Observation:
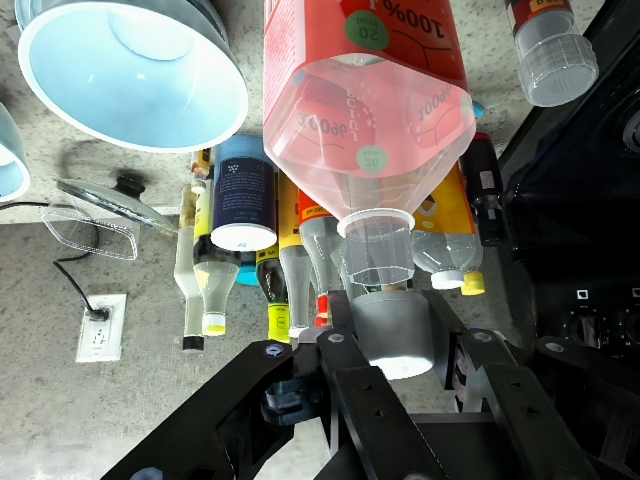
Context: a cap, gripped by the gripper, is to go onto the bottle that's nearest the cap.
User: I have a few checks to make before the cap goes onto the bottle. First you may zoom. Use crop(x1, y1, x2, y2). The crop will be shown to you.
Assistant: crop(310, 250, 460, 400)
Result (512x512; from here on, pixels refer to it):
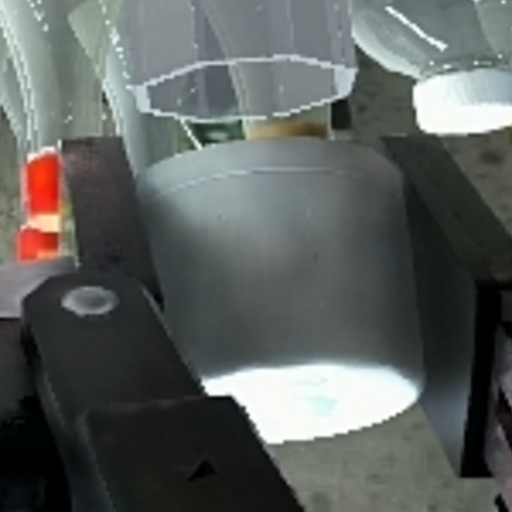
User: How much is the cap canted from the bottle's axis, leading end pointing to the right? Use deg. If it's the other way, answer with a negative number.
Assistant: -1.5
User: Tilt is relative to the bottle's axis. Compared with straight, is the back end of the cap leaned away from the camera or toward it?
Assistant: Toward the camera
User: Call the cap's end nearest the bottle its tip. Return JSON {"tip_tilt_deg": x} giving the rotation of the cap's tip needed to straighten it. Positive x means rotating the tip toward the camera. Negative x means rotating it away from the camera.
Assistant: {"tip_tilt_deg": 11.4}
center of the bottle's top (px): (243, 91)
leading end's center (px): (256, 198)
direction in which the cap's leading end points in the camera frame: [-0.04, -0.83, 0.55]
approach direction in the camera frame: [-0.05, -0.93, 0.37]
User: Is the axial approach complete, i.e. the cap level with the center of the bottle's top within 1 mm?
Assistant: no
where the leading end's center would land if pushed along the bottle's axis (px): (245, 90)
